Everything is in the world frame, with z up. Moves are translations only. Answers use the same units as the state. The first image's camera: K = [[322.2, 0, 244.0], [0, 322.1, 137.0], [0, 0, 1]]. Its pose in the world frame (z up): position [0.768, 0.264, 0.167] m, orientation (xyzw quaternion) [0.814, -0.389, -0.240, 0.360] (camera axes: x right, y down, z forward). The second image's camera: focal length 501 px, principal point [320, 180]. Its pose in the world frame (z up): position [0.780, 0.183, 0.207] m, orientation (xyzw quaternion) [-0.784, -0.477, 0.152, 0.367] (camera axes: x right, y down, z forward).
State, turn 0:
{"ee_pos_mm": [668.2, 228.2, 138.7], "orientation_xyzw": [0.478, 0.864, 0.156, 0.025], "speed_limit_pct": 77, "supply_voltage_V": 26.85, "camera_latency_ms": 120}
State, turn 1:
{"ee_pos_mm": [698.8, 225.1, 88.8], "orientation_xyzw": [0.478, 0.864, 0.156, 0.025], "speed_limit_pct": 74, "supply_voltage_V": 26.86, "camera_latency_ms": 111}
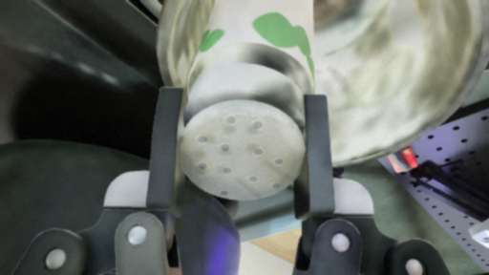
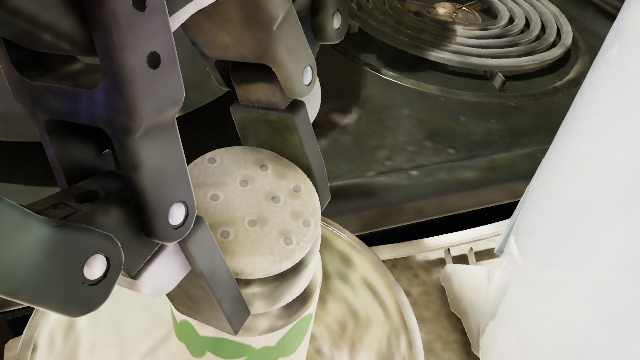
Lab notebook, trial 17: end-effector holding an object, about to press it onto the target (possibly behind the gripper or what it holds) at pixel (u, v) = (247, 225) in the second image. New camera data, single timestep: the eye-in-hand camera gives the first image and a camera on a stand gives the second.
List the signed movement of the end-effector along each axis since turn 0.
[30.6, -3.1, -49.9]

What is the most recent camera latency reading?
111 ms

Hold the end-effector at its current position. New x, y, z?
[698.8, 225.1, 88.8]
